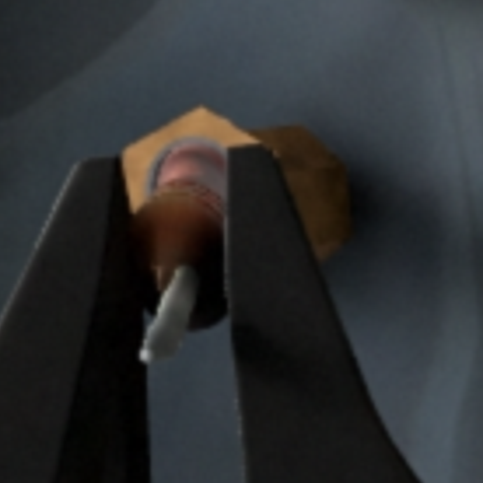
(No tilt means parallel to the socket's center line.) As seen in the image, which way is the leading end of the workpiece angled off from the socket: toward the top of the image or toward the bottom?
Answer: top

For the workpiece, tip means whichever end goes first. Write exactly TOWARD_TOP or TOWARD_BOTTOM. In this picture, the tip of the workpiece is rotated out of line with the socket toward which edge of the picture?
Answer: TOWARD_TOP

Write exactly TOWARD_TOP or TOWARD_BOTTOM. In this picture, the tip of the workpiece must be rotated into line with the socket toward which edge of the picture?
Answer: TOWARD_BOTTOM
